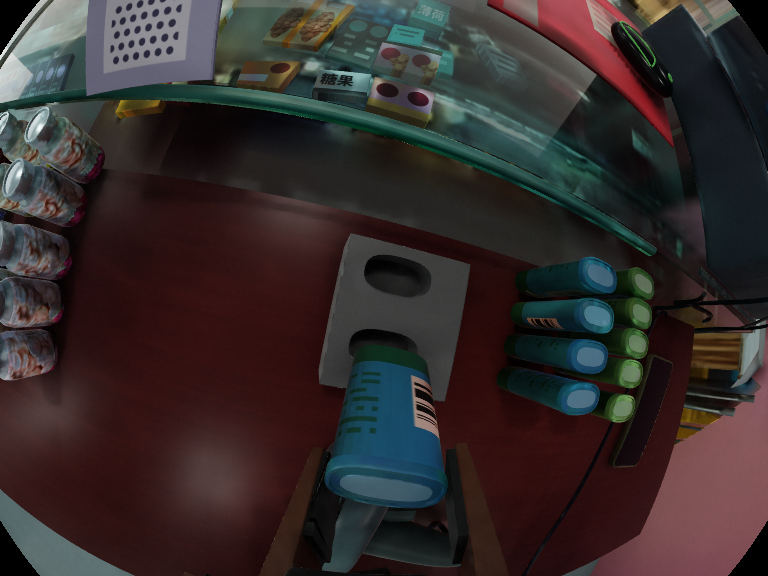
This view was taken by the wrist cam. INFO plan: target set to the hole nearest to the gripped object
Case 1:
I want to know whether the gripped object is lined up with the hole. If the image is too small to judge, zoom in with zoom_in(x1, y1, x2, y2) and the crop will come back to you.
zoom_in(270, 260, 550, 540)
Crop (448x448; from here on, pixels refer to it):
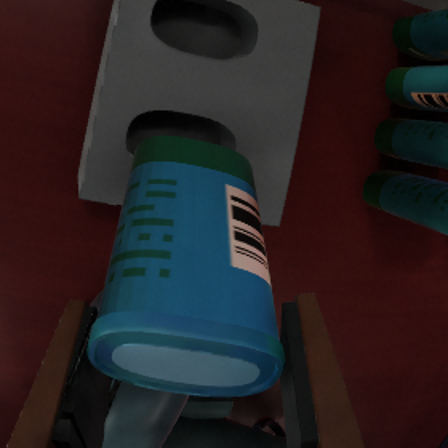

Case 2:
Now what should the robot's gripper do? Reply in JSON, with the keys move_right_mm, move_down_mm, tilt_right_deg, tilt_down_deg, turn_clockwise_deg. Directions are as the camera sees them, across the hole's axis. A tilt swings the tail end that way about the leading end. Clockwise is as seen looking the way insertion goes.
{"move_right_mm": -0.2, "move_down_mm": -5.9, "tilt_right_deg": 14, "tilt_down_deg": -22, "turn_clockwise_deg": 0}
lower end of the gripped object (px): [192, 168]
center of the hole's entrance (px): [182, 144]
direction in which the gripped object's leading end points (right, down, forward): [0.03, -0.31, 0.95]
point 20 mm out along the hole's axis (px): [196, 152]

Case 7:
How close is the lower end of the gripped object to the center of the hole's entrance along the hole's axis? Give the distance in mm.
Can't tell exactly when looking along the axis: probably 4 to 23 mm. A side view would help.
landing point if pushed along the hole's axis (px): [182, 160]
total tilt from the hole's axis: 26 deg
